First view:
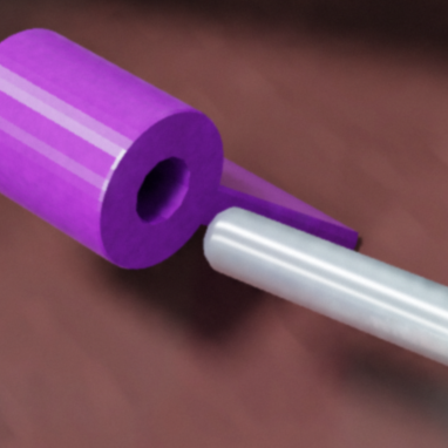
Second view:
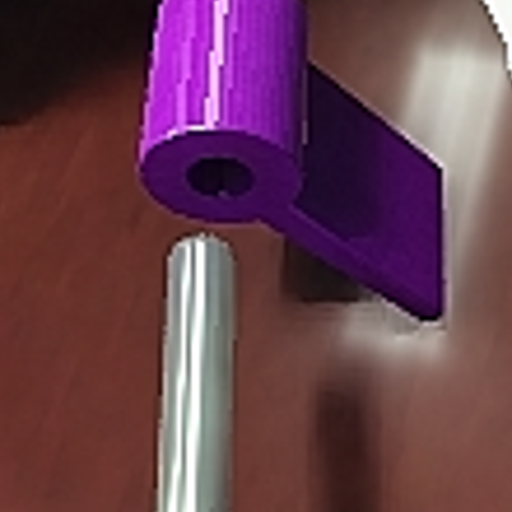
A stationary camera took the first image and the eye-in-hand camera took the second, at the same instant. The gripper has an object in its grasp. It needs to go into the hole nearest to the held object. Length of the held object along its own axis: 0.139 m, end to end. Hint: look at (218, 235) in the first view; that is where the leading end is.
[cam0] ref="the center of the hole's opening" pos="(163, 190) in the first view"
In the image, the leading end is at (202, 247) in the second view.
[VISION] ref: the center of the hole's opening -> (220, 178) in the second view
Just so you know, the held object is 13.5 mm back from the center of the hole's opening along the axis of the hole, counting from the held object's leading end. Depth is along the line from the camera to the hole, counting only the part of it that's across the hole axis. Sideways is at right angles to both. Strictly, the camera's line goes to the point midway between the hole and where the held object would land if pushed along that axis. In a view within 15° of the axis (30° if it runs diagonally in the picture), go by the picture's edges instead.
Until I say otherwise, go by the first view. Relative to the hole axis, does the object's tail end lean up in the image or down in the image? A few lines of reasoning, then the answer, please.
Leading end at (218, 235)
30 mm back along its center line: (378, 298)
If it were straight, that would be at (373, 326)
The difference has a component of 26.8 px up in the image
At about 7.33 px/mm, that's 26.8 / 7.33 = 3.7 mm
Its tail end leans asin(3.7 / 30) = 7° that way, so its leading end points down in the image
Answer: Up
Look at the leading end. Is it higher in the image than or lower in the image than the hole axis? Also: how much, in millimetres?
1.5 mm lower
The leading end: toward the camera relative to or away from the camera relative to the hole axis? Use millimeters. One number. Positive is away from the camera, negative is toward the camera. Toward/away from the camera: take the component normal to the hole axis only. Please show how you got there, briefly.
The first view: leading end at (218, 235), hole at (163, 190)
The second view: leading end at (202, 247), hole at (220, 178)
Let g be the gap along the axis, d the offset away from the first view's camera, and s the offset downward in the first view
s ≈ 1.5 mm
In the first view it looks 10.2 mm out along the axis: 0.8 g + 0.59 d = 10.2
In the second view it looks -1.9 mm across the axis (right is positive): 0.63 d - 0.78 s = -1.9
Solving: g = 13.6 mm, d = -1.2 mm
Answer: -1.2
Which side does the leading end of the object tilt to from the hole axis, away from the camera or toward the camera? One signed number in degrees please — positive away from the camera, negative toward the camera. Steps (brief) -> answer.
Leading end at (218, 235)
30 mm back along its center line: (378, 298)
If it were straight, that would be at (373, 326)
The difference has a component of 8.2 px toward the camera
At about 3.72 px/mm, that's 8.2 / 3.72 = 2.2 mm
Its tail end leans asin(2.2 / 30) = 4° that way, so its leading end points away from the camera
Answer: +4
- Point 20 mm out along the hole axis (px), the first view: (259, 247)
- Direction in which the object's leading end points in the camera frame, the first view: [-0.72, -0.23, 0.66]
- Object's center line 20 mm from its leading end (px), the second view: (198, 352)
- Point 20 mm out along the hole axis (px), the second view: (211, 284)
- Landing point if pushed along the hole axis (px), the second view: (208, 177)
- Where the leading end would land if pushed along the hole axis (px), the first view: (154, 197)
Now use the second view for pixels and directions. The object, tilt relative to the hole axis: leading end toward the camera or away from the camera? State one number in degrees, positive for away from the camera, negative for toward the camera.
+8
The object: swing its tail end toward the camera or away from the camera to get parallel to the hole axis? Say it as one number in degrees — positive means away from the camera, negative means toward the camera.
+8
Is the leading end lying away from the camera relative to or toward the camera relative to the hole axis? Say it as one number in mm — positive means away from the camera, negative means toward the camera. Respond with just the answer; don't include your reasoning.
0.0
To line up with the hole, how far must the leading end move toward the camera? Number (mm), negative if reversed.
0.0
